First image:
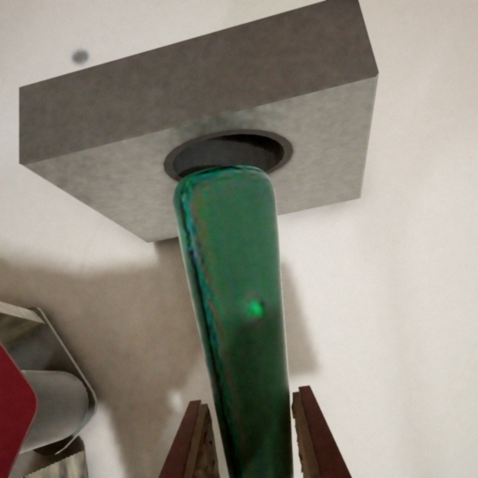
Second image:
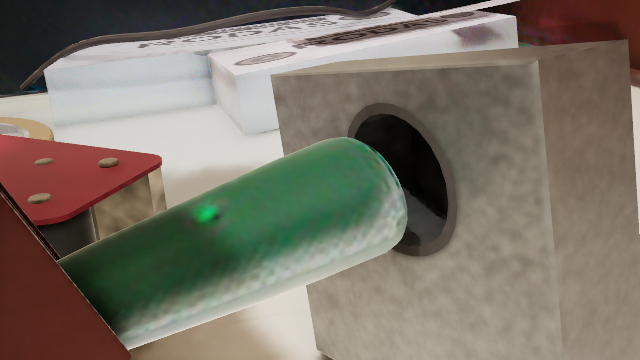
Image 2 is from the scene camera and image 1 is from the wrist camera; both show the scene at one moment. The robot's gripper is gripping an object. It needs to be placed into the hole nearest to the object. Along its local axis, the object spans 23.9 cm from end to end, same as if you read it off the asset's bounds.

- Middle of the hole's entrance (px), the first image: (228, 161)
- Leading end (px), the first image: (221, 178)
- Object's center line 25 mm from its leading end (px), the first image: (232, 255)
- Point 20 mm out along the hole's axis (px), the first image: (238, 220)
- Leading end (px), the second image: (371, 189)
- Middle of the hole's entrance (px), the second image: (395, 181)
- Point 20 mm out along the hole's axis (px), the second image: (324, 203)
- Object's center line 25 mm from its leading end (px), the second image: (280, 227)
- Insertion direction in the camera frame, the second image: [0.84, -0.24, 0.49]
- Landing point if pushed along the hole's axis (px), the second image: (387, 184)
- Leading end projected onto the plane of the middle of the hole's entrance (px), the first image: (219, 165)

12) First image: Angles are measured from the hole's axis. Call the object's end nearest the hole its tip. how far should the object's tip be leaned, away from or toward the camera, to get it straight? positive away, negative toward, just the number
+5°

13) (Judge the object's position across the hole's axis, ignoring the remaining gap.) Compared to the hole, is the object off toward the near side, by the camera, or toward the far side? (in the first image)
Toward the far side, 1.9 mm.

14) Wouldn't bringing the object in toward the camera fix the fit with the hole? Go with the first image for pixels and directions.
Yes

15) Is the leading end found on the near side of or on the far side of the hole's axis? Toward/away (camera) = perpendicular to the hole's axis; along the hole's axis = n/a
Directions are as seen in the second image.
Far side
